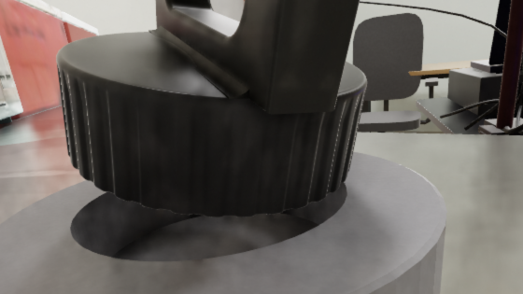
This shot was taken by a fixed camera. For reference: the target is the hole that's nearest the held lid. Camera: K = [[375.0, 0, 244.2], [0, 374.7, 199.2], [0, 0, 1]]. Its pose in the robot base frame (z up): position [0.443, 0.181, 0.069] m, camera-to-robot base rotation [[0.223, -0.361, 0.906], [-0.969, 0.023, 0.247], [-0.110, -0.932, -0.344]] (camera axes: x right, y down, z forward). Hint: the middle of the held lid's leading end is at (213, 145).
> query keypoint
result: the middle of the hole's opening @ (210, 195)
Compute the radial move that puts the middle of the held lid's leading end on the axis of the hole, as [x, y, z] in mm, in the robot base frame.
[-2.4, 2.1, 0.0]
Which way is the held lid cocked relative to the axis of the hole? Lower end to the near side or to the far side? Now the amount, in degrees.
far side, 12°
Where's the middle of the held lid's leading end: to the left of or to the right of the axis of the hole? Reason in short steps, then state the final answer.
Lower end at (213, 145), hole at (210, 195)
Gap along the axis ≈ 13.0 mm
Pushed straight in, it lands at (220, 191)
Its miss has a component of 10.3 px right
Scale that way ≈ 3.72 px/mm
Offset = 10.3 / 3.72 = 2.8 mm
So: right
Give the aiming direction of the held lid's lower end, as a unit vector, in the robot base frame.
[0.14, 0.23, -0.96]
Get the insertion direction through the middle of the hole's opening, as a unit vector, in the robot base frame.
[0.00, 0.00, -1.00]
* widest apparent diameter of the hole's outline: 278 px
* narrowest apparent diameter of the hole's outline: 94 px
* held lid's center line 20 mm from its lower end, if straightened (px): (202, 63)
